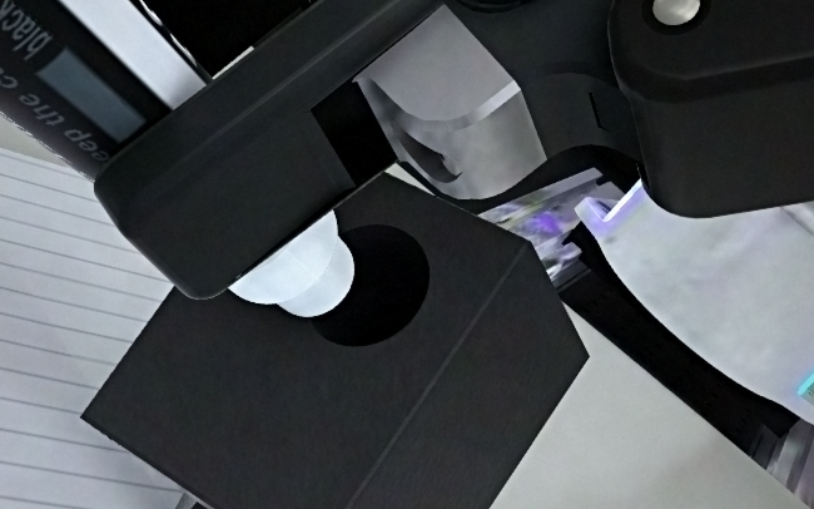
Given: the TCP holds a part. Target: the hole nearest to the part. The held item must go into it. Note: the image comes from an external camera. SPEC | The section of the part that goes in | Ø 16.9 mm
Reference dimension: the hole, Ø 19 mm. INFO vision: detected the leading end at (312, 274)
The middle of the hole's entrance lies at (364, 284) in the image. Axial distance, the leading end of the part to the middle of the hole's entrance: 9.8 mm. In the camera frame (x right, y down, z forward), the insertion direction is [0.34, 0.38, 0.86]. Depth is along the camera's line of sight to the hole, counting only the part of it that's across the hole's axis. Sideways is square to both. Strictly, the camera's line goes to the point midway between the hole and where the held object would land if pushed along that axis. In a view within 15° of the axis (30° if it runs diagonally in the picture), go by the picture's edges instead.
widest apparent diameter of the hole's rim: 135 px
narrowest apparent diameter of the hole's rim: 112 px
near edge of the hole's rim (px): (401, 329)
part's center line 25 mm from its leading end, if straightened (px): (236, 182)
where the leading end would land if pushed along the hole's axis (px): (338, 305)
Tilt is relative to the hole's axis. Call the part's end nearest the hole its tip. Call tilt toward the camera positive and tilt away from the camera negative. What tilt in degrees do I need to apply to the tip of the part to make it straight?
+5°
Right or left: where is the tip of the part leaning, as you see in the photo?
right
